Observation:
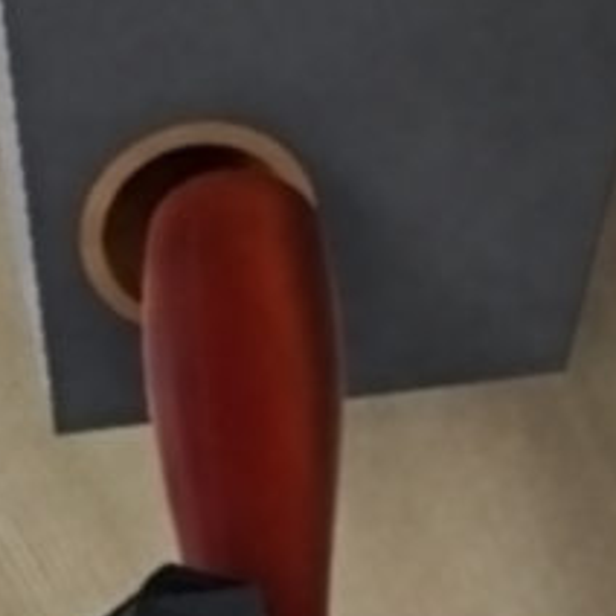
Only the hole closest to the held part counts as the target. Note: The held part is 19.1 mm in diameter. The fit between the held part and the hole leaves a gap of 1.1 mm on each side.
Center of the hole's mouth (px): (201, 235)
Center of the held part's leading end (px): (236, 237)
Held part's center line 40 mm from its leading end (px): (257, 558)
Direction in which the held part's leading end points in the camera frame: [-0.10, -0.85, 0.52]
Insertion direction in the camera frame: [-0.29, -0.75, 0.59]
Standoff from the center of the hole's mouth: 7.1 mm
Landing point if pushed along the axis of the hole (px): (221, 198)
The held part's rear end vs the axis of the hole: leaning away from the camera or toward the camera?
Away
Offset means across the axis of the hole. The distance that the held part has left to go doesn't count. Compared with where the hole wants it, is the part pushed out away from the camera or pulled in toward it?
Pulled in
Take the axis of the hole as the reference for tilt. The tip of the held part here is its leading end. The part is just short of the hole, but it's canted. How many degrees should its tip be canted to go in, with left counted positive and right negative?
+12°
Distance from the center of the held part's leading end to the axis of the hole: 4.7 mm
